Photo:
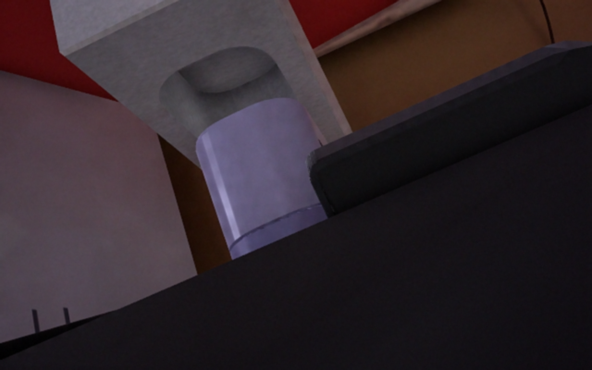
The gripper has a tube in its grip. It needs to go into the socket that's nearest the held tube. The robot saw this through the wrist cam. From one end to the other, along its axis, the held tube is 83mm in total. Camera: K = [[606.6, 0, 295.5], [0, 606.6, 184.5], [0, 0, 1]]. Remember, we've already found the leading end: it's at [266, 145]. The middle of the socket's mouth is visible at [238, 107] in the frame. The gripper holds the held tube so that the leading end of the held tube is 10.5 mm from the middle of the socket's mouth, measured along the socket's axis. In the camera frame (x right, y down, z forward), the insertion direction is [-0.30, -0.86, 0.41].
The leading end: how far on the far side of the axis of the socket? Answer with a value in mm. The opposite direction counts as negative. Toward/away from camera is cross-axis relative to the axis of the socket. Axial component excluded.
-1
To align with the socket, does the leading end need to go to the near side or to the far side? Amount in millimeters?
Far side, 1 mm
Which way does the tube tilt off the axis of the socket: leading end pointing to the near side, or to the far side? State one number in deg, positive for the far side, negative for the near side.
-4
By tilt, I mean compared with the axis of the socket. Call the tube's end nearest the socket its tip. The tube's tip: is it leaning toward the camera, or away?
toward
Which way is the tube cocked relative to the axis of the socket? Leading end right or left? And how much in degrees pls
Left, 2°
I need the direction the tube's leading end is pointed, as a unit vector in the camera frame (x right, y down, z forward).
[-0.34, -0.87, 0.34]
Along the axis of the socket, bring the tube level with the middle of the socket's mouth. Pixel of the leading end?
[251, 101]
